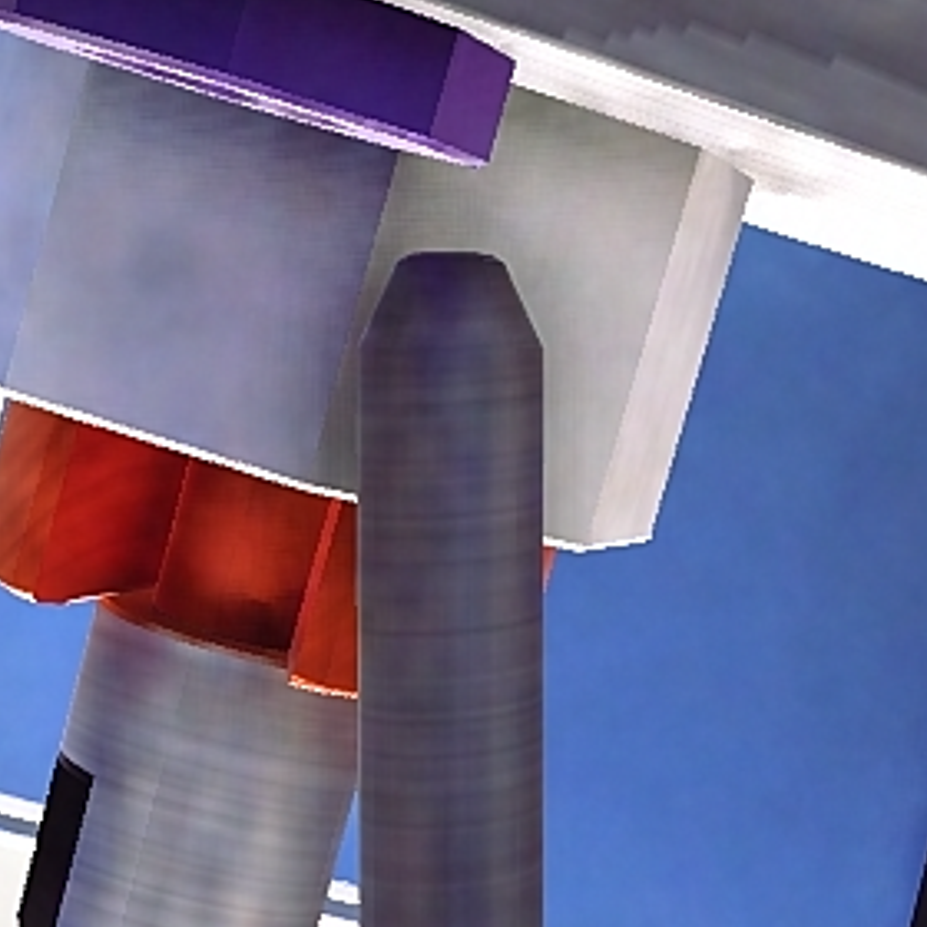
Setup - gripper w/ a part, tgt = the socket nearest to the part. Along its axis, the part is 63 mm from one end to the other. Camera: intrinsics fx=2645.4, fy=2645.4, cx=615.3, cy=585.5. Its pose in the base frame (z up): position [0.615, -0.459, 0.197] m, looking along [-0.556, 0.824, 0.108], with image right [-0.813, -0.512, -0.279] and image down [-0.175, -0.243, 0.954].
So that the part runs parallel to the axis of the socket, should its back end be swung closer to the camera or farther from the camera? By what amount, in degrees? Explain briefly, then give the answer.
If it were straight, the part would be seen about 90° from end-on
It's seen about 86° from end-on
Its back end leans 90 - 86 = 4° closer to the camera, so its leading end points farther from the camera
Final answer: Farther, 4°

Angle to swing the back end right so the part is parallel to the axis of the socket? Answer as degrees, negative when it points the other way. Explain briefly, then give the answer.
Leading end at x=450, y=255
20 mm back along its center line: x=451, y=789
If it were straight, that would be at x=306, y=763
The difference has a component of 142.2 px right
At about 26.41 px/mm, that's 142.2 / 26.41 = 5.4 mm
Its back end leans asin(5.4 / 20) = 16° that way, so its leading end points left
Final answer: -16

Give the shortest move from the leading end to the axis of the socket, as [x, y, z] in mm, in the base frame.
[10.5, 0.2, 0.0]

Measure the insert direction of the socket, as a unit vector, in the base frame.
[0.00, 0.00, -1.00]

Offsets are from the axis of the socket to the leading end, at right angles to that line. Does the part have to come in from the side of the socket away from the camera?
Yes

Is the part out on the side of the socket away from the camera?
Yes

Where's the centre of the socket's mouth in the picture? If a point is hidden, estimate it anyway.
x=219, y=90

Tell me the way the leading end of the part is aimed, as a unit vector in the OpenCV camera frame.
[0.00, -1.00, -0.06]

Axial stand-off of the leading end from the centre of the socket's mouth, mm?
3.3 mm

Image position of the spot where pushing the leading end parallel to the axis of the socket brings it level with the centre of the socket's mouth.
x=474, y=169

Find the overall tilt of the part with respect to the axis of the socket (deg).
16°
